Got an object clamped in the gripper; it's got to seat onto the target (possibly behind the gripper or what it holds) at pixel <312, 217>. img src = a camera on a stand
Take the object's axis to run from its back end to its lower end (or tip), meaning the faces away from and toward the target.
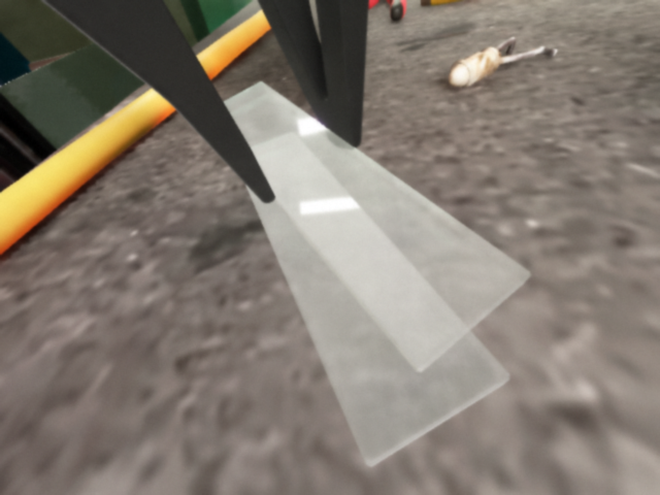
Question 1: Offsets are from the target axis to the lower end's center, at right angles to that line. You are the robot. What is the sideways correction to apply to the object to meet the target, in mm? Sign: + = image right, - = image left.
-2.9 mm
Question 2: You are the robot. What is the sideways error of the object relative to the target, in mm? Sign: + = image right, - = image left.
+2.9 mm
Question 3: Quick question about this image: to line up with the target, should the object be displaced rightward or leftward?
It should be displaced leftward.
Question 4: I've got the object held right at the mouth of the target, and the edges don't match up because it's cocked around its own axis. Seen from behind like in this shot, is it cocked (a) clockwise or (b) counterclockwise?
b
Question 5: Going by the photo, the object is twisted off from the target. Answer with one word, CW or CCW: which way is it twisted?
CCW
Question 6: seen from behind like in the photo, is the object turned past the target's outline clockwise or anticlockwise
anticlockwise
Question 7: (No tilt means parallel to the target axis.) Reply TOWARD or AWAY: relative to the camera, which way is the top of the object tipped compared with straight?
TOWARD
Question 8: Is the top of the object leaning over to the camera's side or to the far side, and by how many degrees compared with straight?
To the camera's side, 8 degrees.
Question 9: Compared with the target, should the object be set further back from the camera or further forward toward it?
Further forward
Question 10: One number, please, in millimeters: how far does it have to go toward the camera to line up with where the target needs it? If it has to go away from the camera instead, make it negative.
+9.9 mm
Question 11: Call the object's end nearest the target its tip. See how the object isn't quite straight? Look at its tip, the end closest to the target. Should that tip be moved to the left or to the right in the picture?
Left
